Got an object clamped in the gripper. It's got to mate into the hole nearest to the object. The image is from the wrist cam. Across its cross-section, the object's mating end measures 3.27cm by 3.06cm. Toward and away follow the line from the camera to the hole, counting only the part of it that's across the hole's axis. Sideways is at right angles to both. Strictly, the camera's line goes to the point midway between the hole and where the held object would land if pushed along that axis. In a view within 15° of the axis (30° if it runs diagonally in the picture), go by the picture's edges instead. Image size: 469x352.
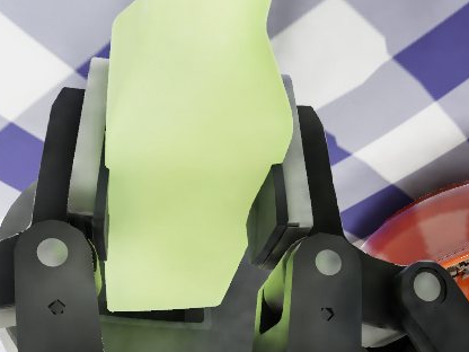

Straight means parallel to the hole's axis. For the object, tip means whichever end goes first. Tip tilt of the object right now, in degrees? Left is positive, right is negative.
-8°
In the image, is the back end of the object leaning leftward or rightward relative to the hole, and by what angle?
Leftward, 8°
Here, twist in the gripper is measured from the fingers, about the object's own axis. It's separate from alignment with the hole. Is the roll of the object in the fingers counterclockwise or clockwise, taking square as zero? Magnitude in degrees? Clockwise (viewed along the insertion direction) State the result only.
6 deg counterclockwise
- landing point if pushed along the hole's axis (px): [154, 274]
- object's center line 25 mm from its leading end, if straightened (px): [181, 229]
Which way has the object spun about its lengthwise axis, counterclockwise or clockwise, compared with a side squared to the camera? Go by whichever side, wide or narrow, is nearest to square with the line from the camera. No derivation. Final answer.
counterclockwise
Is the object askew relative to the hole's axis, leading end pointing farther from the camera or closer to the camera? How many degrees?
4 deg farther
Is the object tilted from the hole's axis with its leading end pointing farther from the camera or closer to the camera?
farther
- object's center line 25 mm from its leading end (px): [166, 227]
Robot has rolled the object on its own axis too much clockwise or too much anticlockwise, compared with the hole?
anticlockwise
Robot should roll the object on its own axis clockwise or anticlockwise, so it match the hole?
clockwise
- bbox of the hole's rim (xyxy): [88, 219, 205, 324]
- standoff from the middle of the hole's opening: 6 mm
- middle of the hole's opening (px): [148, 272]
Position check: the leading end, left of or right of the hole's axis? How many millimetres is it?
2 mm right
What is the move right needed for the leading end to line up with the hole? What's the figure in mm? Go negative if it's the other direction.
-2
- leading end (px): [158, 267]
